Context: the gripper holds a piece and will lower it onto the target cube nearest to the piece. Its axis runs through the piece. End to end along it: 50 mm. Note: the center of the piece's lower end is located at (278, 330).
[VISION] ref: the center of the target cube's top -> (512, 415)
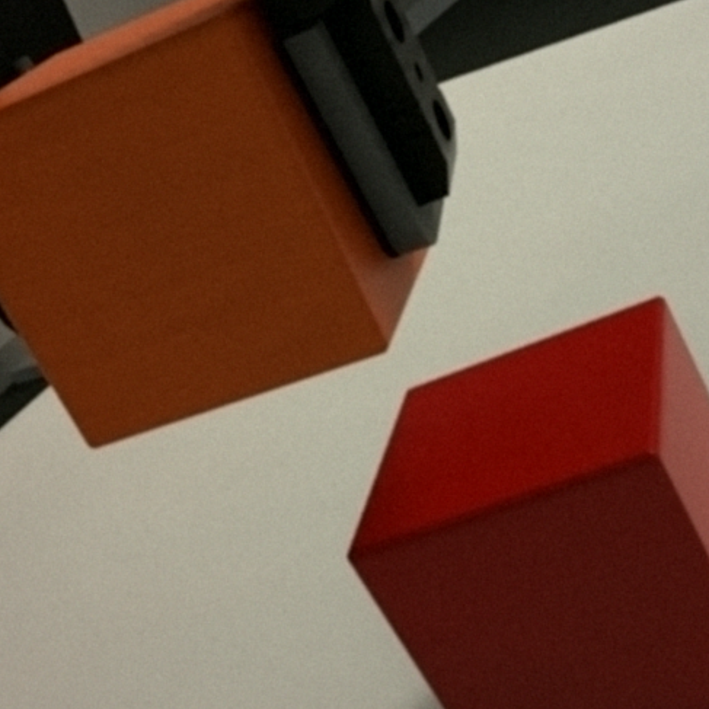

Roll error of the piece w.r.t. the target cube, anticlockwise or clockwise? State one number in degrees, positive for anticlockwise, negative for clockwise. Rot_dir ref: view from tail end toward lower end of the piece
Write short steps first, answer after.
Across its lower end, its midline runs from (146, 376) to (420, 282)
Matched to the target cube, that would run from (147, 374) to (419, 283)
So it's rolled about 2° anticlockwise
Final answer: 2

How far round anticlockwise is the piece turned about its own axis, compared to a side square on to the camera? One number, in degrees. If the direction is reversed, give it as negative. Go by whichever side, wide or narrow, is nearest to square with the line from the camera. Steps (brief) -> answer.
Across its lower end, its midline runs from (146, 376) to (420, 282)
Square to the camera, that would run from (135, 403) to (417, 260)
So it's rolled about 25° clockwise
Final answer: -25

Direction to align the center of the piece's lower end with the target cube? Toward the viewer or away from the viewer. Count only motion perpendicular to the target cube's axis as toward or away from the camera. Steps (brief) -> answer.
Lower end at (278, 330), target cube at (512, 415)
Gap along the axis ≈ 26.5 mm
Pushed straight on, it lands at (358, 460)
Its miss has a component of 38.5 px away from the viewer
Scale that way ≈ 2.56 px/mm
Offset = 38.5 / 2.56 = 15.0 mm
Final answer: Toward

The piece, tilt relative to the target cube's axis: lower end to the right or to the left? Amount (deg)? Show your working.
Lower end at (278, 330)
50 mm back along its center line: (125, 38)
If it were straight, that would be at (105, 48)
The difference has a component of 22.1 px to the right
At about 6.93 px/mm, that's 22.1 / 6.93 = 3.2 mm
Its tail end leans asin(3.2 / 50) = 4° that way, so its lower end points to the left
Final answer: 4° left
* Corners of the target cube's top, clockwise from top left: (404, 387), (663, 291), (655, 452), (341, 556)
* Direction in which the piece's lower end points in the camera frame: [0.39, 0.84, 0.38]
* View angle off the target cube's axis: 65°
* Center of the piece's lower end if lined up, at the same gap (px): (435, 275)
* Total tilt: 4°
